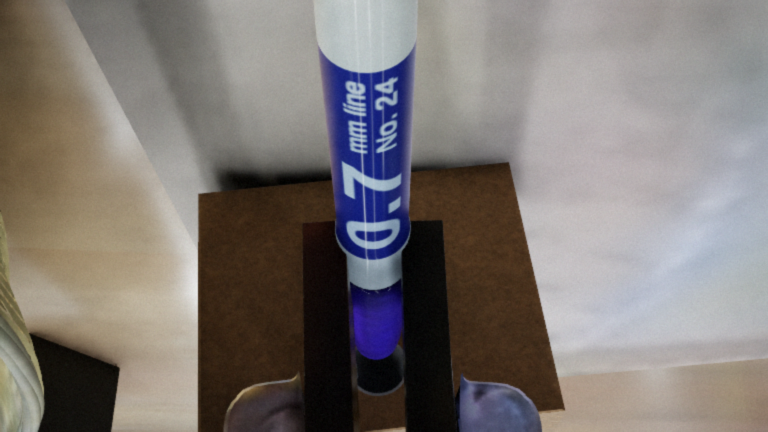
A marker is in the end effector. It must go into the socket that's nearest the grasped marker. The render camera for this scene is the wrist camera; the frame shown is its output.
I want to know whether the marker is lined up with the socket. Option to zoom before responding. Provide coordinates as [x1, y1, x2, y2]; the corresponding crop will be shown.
[300, 190, 520, 410]
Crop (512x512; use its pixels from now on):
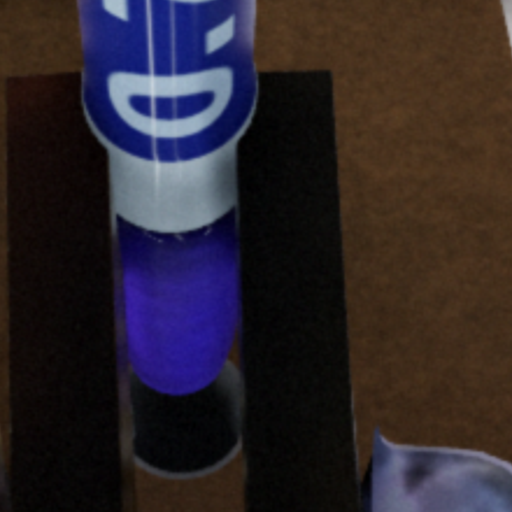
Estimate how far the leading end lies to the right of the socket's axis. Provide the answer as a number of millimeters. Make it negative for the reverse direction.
0.0
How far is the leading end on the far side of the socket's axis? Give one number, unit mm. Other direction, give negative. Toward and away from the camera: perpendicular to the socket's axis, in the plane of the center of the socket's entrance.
-0.2
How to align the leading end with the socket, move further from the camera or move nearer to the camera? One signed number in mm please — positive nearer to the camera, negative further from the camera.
-0.2
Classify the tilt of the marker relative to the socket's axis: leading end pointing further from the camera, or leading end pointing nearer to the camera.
further
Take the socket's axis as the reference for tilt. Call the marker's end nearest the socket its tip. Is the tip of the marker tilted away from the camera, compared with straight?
Yes
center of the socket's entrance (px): (181, 410)
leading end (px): (177, 345)
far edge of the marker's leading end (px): (174, 296)
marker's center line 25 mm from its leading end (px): (174, 248)
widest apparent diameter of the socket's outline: 130 px
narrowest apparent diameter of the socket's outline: 122 px
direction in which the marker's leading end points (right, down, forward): [0.00, 0.45, 0.90]
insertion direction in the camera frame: [0.02, 0.52, 0.86]
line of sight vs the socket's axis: 21°
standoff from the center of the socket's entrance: 17.0 mm
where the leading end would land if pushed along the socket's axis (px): (181, 412)
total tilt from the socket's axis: 5°
